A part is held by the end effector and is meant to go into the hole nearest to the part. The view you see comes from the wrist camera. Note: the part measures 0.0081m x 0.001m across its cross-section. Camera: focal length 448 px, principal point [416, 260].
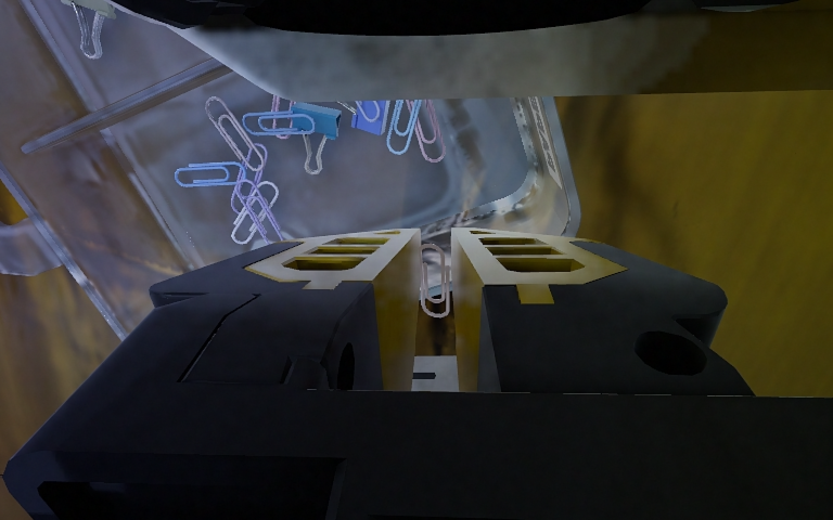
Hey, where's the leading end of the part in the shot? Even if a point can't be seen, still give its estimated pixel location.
[435, 316]

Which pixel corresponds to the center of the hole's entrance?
[420, 375]

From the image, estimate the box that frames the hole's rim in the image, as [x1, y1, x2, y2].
[404, 372, 435, 379]

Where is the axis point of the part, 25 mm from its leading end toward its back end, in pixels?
[433, 255]

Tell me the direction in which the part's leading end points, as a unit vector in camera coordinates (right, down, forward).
[0.05, 0.69, 0.72]

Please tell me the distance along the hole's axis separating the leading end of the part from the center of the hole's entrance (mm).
17 mm

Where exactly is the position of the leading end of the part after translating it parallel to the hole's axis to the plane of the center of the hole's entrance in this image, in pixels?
[441, 350]

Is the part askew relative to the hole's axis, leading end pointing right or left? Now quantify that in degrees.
left, 4 deg

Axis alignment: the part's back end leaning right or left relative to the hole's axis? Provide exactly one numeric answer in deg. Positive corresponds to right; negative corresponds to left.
4

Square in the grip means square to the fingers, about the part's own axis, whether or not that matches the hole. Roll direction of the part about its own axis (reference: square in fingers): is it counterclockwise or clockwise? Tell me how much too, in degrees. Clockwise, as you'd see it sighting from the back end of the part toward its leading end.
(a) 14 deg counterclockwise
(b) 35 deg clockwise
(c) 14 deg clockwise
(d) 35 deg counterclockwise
c

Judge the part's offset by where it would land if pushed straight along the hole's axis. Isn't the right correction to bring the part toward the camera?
Yes

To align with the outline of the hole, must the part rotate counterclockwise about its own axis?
yes
